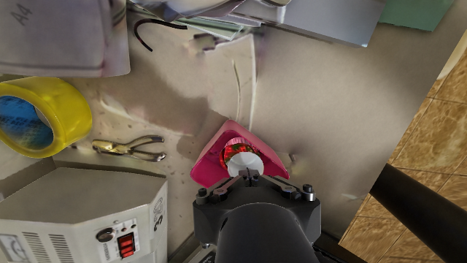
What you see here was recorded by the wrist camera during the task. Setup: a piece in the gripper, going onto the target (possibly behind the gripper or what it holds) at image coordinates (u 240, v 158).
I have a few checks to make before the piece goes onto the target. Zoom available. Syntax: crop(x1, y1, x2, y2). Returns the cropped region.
crop(190, 110, 290, 210)
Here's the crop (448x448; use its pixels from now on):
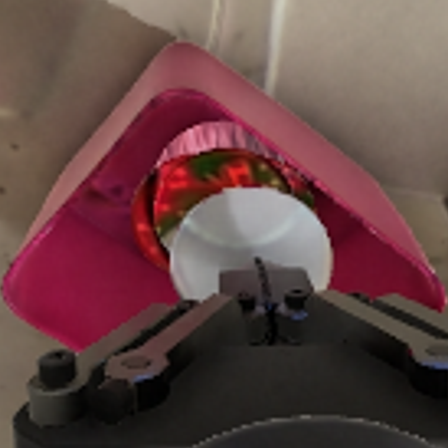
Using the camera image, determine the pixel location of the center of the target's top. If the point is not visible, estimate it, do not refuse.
[225, 215]
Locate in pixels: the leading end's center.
[250, 261]
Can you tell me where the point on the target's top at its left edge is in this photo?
[153, 223]
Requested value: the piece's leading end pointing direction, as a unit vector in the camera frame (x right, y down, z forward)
[0.02, -0.25, 0.97]
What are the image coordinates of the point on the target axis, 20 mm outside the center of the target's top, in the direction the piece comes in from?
[228, 247]
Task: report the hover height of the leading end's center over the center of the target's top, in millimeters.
30.0 mm
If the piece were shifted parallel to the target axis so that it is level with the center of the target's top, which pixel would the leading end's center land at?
[243, 211]
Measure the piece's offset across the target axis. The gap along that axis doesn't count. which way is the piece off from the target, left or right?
right
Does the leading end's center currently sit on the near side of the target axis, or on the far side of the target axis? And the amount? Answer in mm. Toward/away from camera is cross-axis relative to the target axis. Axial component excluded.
Near side, 0.8 mm
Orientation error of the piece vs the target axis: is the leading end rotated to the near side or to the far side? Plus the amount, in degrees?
Far side, 7.9°
